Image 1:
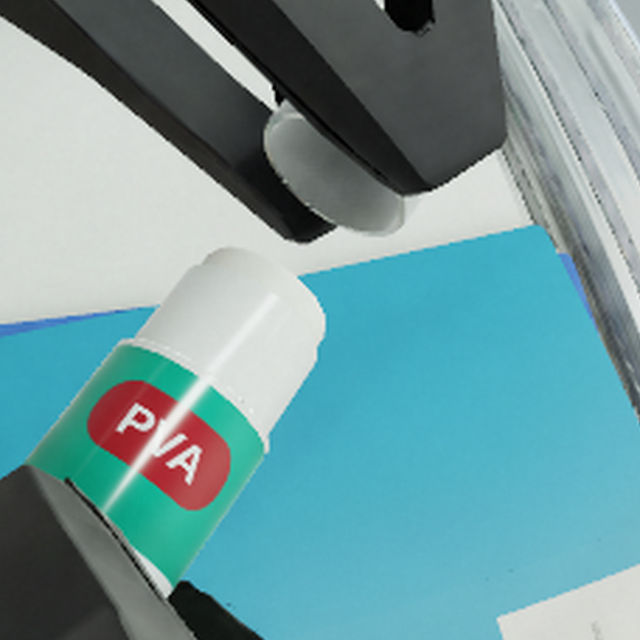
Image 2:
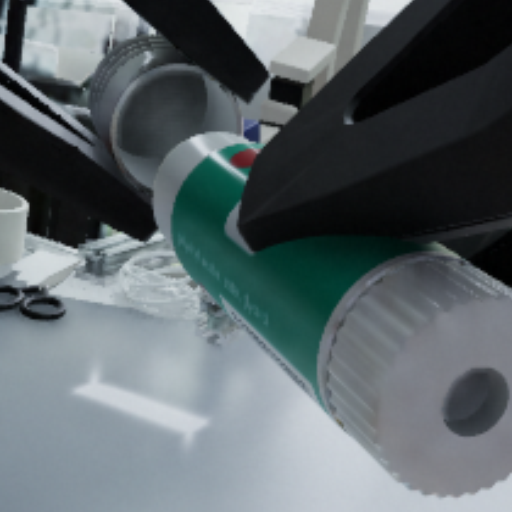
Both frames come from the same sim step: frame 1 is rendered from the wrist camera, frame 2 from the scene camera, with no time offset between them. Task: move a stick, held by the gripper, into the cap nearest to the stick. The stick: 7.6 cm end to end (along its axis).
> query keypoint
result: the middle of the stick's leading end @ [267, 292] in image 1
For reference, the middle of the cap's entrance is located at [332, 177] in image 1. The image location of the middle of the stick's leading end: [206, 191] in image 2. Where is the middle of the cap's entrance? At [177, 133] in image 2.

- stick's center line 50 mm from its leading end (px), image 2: [354, 307]
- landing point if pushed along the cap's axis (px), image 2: [183, 160]
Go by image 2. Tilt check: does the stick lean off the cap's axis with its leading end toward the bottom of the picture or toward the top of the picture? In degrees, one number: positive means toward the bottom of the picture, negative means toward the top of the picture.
3
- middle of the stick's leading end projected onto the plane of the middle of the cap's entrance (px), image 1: [339, 200]
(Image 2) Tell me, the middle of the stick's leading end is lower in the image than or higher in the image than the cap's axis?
lower
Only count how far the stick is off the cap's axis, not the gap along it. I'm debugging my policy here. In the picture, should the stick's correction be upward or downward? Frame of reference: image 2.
Upward
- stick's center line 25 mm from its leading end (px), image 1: [137, 472]
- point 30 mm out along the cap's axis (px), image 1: [172, 378]
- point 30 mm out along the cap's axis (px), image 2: [229, 197]
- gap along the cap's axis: 14.8 mm
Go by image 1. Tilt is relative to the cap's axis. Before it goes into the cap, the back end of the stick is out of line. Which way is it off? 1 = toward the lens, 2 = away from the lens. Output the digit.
1
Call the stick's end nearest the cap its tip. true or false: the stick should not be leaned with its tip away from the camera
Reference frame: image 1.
true
